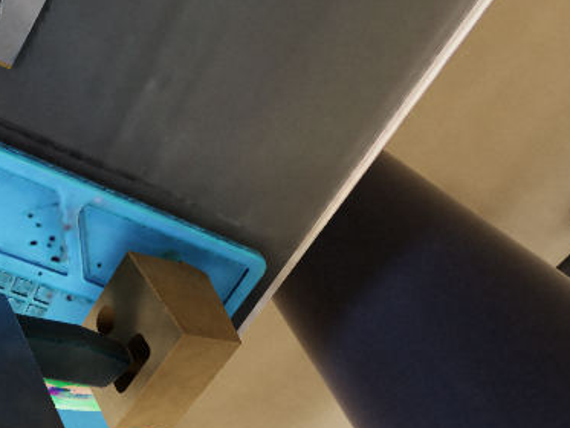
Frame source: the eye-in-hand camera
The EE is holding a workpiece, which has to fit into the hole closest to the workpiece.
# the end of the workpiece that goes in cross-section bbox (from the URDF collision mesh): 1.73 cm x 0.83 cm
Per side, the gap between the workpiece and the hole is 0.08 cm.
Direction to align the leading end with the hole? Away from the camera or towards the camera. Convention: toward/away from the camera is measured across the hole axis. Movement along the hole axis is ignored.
Towards

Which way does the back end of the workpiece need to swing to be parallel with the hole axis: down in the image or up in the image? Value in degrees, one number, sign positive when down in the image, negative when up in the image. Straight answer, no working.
3

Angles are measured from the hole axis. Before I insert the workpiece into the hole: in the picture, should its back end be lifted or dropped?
Dropped

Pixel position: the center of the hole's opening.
(129, 363)

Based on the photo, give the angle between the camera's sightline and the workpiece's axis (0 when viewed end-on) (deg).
54

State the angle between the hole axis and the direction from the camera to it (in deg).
51

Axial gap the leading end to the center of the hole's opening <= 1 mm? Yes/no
Yes

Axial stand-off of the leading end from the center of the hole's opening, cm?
0.08 cm

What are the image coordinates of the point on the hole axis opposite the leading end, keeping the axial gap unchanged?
(127, 363)

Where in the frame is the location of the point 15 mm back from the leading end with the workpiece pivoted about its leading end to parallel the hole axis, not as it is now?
(81, 359)

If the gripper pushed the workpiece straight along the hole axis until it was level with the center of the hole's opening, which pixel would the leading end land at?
(125, 363)

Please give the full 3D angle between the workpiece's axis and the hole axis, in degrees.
3
